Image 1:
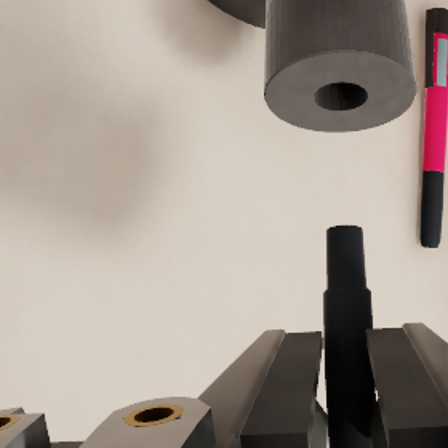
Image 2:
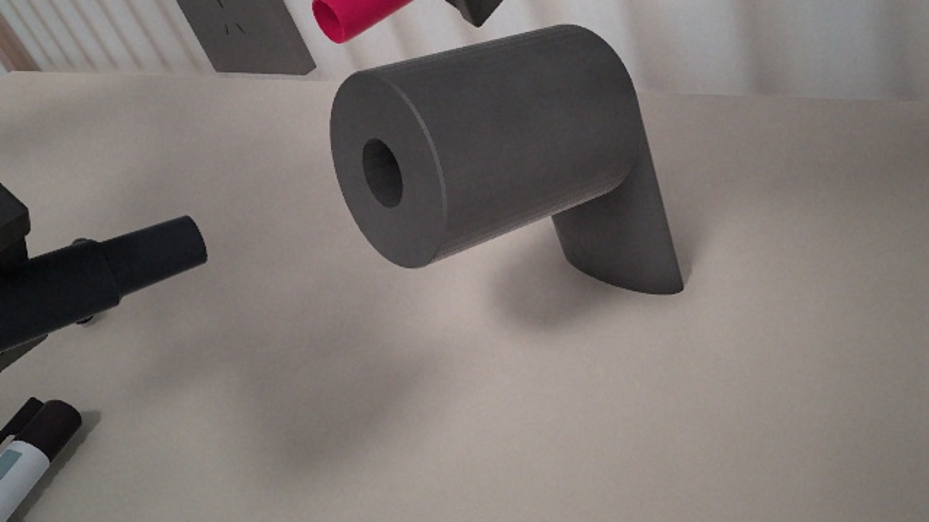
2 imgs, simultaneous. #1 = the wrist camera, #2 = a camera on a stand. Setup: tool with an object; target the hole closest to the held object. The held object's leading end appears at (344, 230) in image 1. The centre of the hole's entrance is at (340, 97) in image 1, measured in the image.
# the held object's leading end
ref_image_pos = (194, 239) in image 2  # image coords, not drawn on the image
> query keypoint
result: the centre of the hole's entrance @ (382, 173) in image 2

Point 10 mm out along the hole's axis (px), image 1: (342, 131)
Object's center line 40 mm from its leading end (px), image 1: (351, 414)
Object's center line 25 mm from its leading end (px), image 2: (22, 301)
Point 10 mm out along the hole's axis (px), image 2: (332, 189)
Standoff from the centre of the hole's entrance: 35 mm
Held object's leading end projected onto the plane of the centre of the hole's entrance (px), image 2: (383, 178)
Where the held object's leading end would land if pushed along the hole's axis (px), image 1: (338, 98)
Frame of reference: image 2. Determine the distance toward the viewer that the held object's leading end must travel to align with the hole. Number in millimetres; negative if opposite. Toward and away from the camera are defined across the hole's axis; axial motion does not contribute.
0
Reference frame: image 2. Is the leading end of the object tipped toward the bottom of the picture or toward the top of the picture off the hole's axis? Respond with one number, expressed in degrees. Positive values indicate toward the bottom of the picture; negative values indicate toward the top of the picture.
-2
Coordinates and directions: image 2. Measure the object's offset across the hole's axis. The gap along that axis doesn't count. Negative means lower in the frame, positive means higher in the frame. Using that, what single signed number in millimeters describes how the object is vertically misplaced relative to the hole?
-1 mm
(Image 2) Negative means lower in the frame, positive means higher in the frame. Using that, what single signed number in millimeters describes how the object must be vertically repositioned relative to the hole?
+1 mm
